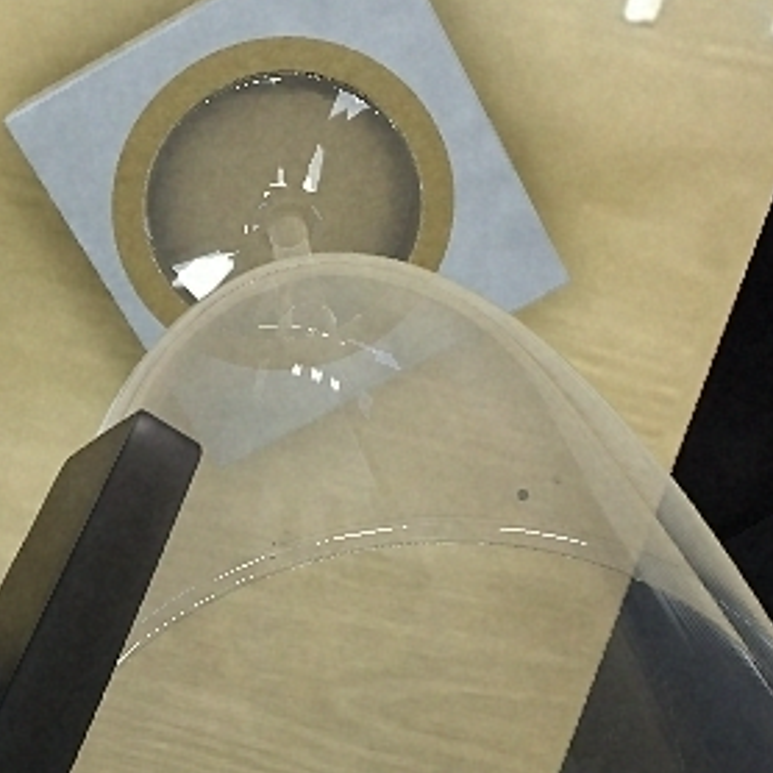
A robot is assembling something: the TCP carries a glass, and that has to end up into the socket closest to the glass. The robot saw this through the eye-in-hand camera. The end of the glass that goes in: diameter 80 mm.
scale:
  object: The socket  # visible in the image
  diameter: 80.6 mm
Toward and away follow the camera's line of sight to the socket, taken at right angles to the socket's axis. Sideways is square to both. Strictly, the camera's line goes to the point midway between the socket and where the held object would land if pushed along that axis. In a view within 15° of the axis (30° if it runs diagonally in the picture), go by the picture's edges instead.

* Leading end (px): [283, 210]
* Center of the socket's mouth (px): [284, 209]
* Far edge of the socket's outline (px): [335, 328]
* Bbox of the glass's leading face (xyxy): [143, 72, 423, 338]
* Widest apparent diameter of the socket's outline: 277 px
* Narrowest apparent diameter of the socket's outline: 265 px
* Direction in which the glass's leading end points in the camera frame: [0.00, -0.27, 0.96]
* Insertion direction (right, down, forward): [-0.04, -0.21, 0.98]
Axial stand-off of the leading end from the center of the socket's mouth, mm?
Can't tell exactly from this far: about 0 to 26 mm. A closer look would settle it.
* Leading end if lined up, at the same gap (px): [286, 213]
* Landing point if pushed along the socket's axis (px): [281, 205]
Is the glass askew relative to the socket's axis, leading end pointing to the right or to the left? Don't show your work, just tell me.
Right
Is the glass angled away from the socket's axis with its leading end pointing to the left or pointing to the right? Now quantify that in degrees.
Right, 3.5°
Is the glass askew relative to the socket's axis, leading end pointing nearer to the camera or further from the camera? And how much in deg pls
Nearer, 2.1°
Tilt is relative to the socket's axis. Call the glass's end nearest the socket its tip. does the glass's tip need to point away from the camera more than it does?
yes
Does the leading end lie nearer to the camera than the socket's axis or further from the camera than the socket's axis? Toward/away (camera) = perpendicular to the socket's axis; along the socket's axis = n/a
Nearer
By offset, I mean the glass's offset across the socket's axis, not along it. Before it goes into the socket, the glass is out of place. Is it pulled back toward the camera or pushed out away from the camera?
Pulled back
